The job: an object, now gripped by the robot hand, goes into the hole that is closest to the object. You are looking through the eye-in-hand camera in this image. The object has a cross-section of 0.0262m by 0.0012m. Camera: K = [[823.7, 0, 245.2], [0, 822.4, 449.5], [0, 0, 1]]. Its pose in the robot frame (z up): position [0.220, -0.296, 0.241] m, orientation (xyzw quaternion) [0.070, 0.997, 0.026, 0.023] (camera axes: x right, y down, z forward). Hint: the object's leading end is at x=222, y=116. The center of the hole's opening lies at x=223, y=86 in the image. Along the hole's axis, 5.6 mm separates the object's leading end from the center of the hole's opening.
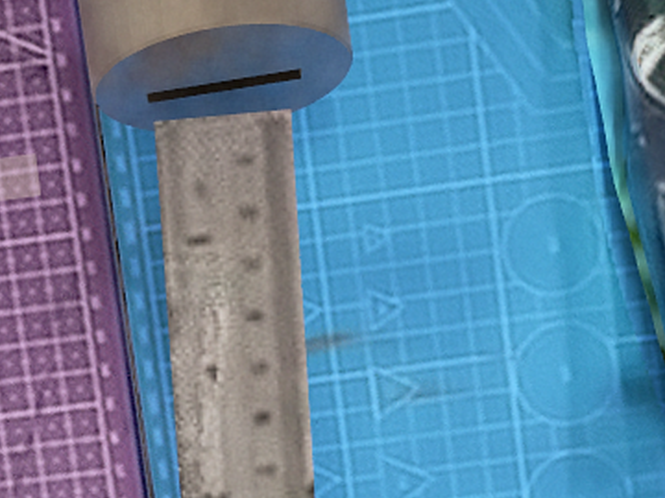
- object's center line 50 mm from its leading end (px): x=239, y=378
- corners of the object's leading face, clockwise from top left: x=153, y=121, x=290, y=109, x=290, y=111, x=155, y=123
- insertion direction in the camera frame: [-0.14, -0.99, -0.05]
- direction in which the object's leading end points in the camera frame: [-0.07, -1.00, -0.05]
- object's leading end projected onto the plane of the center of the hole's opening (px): x=218, y=86
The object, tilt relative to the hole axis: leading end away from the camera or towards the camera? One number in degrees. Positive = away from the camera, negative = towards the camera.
0
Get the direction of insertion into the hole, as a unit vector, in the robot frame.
[0.00, -1.00, 0.00]
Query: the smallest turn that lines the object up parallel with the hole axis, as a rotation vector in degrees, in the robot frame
[0, 0, 4]
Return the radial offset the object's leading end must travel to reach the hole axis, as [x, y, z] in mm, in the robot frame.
[-1.0, 0.0, -0.1]
